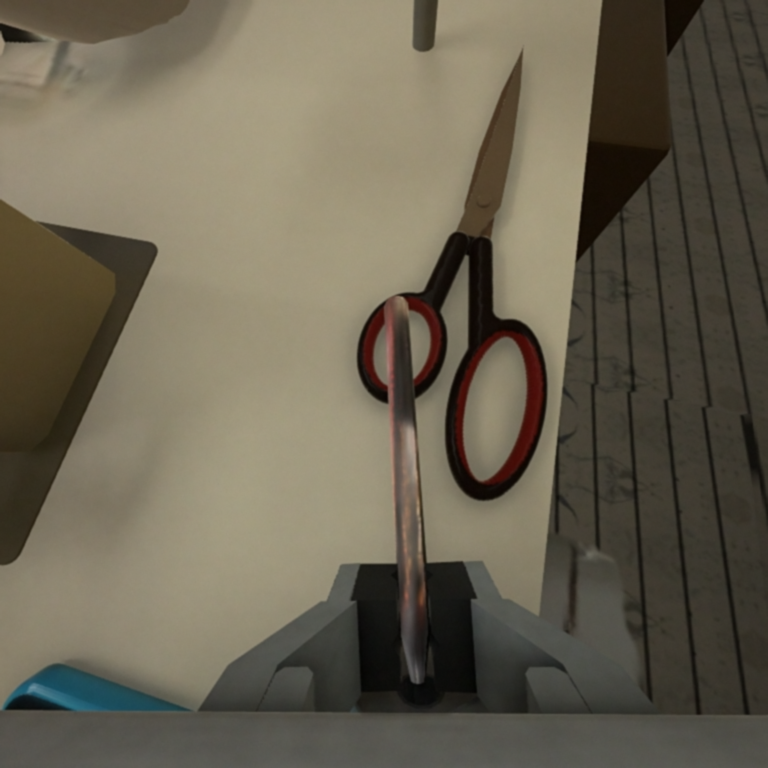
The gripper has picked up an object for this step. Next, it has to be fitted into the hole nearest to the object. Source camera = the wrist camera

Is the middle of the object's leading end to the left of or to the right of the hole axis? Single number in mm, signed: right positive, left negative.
-0.3
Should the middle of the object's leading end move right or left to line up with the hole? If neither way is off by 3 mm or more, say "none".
none
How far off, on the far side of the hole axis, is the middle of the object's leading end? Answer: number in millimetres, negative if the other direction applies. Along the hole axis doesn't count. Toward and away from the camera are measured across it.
0.4
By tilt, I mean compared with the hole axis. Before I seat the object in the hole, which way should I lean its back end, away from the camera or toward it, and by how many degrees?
Toward the camera, by 7 degrees.
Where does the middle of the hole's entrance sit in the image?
(420, 688)
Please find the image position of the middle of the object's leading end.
(418, 679)
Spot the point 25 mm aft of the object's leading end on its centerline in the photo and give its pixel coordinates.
(410, 556)
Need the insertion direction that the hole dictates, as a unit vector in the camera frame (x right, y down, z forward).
[0.05, 0.97, -0.24]
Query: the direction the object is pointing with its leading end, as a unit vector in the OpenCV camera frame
[0.04, 0.93, -0.36]
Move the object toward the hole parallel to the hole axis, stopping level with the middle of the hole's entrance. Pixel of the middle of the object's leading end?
(418, 687)
